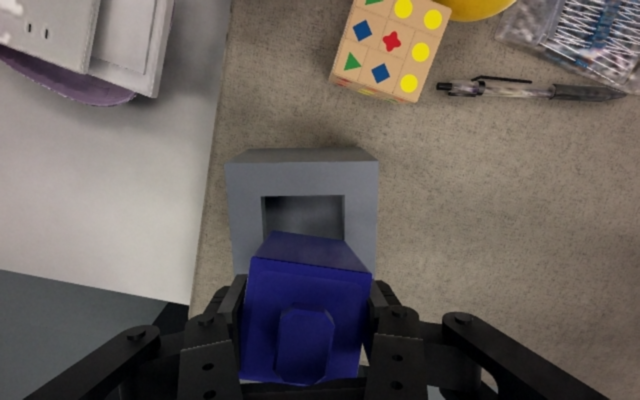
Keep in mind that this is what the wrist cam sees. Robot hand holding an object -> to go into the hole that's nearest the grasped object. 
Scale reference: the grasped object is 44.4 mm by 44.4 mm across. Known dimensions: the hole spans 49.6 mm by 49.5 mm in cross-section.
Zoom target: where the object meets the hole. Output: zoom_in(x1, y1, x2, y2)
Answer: zoom_in(200, 110, 490, 400)
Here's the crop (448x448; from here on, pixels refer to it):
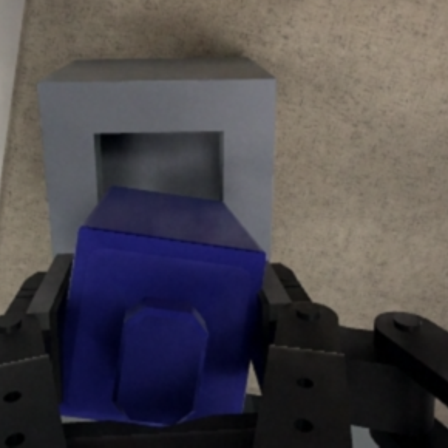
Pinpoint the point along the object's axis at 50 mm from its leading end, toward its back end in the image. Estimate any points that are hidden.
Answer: (159, 293)
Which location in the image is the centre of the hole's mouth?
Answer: (160, 193)
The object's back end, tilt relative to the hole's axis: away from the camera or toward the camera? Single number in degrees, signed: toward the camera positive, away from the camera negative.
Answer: 14
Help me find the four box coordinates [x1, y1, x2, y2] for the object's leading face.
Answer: [92, 184, 225, 314]
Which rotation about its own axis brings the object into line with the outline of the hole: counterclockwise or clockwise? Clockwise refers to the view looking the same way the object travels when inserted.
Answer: Counterclockwise
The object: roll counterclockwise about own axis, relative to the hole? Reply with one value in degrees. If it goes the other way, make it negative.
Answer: -10
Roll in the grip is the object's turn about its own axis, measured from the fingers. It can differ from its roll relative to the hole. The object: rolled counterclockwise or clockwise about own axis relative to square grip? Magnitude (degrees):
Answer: Clockwise, 10°
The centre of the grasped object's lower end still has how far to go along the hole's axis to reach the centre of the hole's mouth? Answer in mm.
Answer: 9.5 mm
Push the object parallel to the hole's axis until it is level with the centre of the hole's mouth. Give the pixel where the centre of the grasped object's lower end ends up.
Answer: (159, 239)
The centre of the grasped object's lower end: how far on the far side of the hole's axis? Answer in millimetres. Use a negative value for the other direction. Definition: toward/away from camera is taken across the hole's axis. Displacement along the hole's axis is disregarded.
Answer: 19.6
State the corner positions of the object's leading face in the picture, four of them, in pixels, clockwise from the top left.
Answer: (110, 184), (225, 201), (207, 314), (92, 299)
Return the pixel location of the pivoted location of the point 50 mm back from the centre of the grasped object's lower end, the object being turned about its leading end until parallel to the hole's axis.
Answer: (154, 332)
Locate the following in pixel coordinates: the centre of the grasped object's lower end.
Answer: (159, 250)
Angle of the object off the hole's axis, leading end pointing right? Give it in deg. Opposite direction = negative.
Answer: -1
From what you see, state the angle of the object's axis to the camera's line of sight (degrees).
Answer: 14°
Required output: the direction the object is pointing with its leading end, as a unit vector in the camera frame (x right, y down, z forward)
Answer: [-0.05, -0.03, 1.00]
